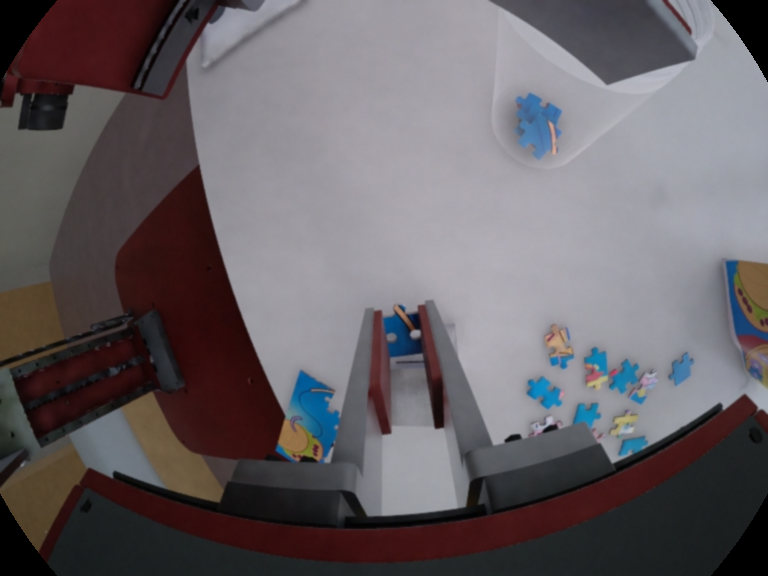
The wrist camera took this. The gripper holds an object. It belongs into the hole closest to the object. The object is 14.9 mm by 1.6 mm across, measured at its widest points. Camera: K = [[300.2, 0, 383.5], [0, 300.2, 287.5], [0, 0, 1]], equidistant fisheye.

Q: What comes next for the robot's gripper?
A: Swing the object's back end 19.6° away from the camera, pivoting on its leading end. Twist it 14.7° clockwise, as seen from its back end. Move the object 0.0023 m right. Then push it straight in.
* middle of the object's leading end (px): (406, 354)
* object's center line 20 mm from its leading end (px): (400, 314)
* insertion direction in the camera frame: [0.15, 0.98, 0.14]
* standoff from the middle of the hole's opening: 0.0038 m
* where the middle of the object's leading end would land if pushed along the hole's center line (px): (407, 362)
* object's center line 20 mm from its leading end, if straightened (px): (399, 308)
